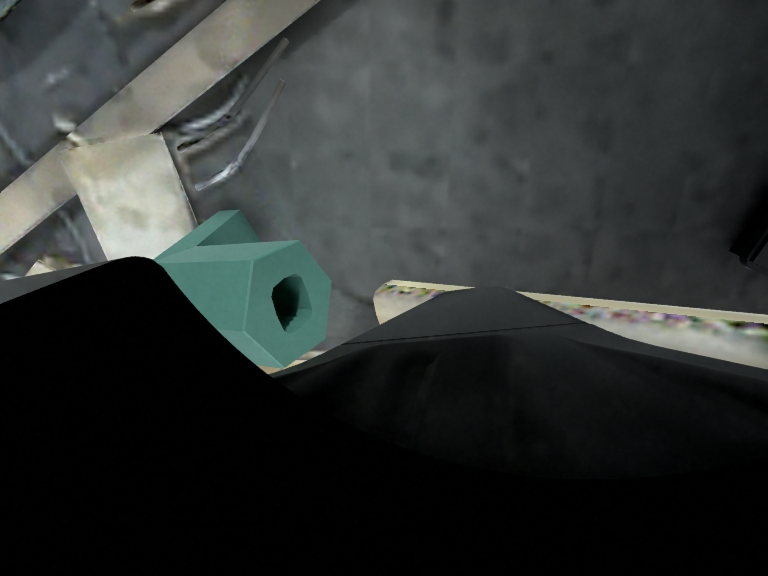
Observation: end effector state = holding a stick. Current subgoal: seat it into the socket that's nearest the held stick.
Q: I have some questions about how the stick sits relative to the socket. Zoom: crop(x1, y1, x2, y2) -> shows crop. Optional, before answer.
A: crop(220, 210, 410, 400)
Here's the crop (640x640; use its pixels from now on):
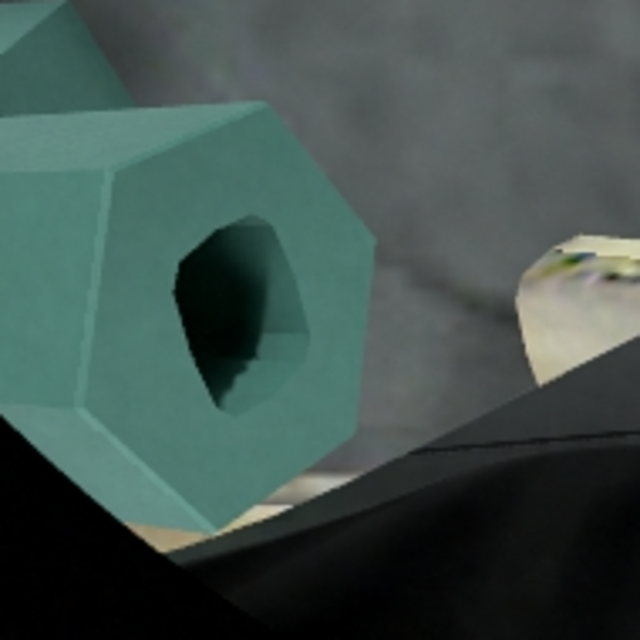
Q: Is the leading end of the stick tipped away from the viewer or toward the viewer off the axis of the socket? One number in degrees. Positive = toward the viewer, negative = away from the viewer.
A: -8
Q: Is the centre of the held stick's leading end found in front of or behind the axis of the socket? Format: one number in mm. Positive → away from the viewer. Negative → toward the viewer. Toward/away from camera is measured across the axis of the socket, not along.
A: +8
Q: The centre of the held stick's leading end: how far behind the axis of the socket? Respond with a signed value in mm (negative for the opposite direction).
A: +8
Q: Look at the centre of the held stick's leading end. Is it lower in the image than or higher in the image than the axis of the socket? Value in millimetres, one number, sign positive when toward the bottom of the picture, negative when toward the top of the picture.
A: 0
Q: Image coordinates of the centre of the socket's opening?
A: [245, 314]
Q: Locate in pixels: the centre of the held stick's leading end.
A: [555, 319]
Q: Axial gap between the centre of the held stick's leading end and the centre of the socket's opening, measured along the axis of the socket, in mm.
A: 21 mm
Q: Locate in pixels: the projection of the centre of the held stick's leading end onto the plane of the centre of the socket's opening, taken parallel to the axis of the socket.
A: [319, 311]
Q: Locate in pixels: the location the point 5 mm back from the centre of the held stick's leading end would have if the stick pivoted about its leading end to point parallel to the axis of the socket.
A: [618, 322]
